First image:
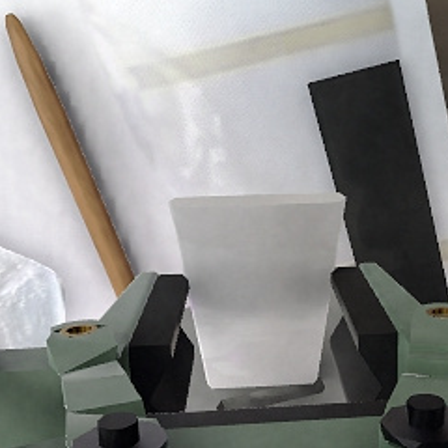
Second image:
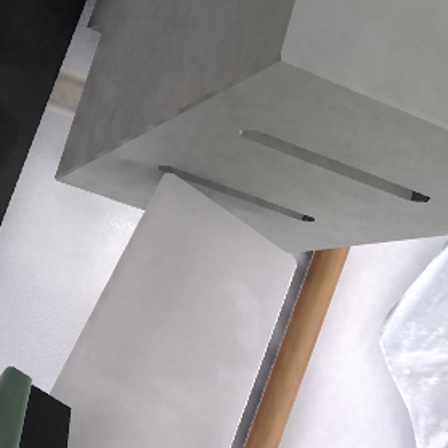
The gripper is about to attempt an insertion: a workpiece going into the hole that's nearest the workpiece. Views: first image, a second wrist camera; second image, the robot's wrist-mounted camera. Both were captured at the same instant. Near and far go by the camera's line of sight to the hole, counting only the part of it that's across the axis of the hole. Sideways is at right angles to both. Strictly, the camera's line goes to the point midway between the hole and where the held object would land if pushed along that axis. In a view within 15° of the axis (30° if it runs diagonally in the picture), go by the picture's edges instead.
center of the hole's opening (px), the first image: (270, 396)
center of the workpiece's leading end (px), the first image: (262, 381)
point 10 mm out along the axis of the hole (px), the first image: (261, 376)
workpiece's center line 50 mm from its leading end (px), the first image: (261, 321)
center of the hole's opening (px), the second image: (238, 194)
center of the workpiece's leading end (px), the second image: (232, 220)
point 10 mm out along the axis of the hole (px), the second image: (225, 238)
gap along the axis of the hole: 5.2 mm
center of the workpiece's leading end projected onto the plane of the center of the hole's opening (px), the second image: (238, 197)
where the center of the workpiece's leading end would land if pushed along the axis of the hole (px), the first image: (267, 391)

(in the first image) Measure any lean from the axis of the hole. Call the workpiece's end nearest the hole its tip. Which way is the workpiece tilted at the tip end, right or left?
Left

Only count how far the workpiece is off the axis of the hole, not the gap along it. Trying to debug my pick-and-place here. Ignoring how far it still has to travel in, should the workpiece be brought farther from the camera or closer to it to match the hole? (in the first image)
Closer

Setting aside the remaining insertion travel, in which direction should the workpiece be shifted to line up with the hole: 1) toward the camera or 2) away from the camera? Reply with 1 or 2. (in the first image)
1

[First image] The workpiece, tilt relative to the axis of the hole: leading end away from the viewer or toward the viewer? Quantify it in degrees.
away, 27°

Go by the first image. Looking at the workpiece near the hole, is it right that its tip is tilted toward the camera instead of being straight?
No

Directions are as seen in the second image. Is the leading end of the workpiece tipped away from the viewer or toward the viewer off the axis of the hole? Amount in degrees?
away, 28°

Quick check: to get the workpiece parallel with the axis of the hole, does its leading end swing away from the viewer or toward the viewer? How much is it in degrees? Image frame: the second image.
toward, 28°
